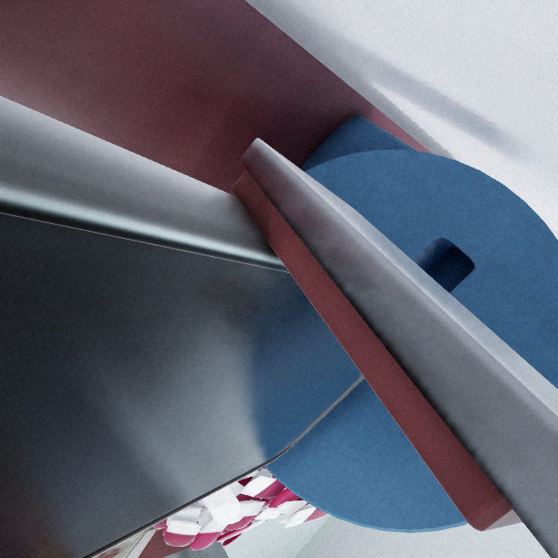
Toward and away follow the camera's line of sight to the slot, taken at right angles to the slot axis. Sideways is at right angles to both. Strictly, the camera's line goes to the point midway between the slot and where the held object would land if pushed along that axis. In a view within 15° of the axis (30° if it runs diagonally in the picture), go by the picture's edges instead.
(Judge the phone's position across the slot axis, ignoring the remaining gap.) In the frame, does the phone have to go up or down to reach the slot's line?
It has to go up in the frame.
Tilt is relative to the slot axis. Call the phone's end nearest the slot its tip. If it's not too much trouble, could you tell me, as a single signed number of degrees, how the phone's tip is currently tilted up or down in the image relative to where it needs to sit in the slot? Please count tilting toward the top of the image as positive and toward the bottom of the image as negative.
-4°
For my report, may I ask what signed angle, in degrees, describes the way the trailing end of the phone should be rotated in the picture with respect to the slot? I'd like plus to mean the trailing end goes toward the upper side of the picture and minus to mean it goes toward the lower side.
-4°
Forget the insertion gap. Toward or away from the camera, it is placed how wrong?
Too far away from the camera
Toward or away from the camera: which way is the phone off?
Away from the camera
